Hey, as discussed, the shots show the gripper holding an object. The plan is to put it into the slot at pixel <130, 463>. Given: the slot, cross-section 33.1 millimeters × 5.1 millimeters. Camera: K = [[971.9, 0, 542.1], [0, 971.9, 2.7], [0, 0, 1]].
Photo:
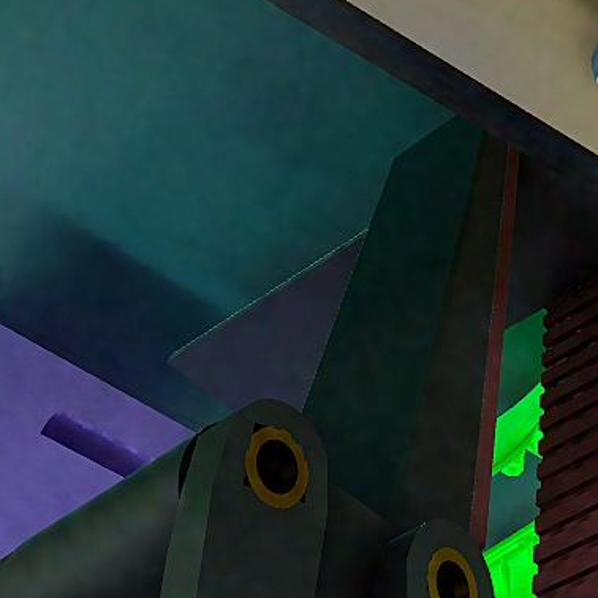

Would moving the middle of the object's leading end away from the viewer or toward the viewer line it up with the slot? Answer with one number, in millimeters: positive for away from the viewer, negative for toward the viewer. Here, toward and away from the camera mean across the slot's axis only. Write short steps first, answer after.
Leading end at [231, 401], slot at [130, 463]
Gap along the axis ≈ 4.5 mm
Pushed straight in, it lands at [219, 408]
Its miss has a component of 104.6 px away from the viewer
Scale that way ≈ 5.34 px/mm
Offset = 104.6 / 5.34 = 19.6 mm
=> -19.6

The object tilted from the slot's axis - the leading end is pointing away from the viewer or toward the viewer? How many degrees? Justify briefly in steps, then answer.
If it were straight, the object would be seen about 31° from end-on
It's seen about 45° from end-on
Its back end leans 45 - 31 = 14° away from the viewer, so its leading end points toward the viewer
=> Toward, 14°

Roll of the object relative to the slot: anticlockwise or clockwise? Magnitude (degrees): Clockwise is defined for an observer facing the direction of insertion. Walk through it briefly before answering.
Across its leading end, its midline runs from [169, 355] to [289, 444]
Matched to the slot, that would run from [168, 358] to [289, 442]
So it's rolled about 2° clockwise
=> Clockwise, 2°
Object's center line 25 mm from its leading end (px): [321, 347]
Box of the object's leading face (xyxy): [166, 349, 291, 451]
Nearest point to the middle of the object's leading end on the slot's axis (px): [141, 456]
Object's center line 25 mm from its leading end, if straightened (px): [300, 360]
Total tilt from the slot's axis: 13°
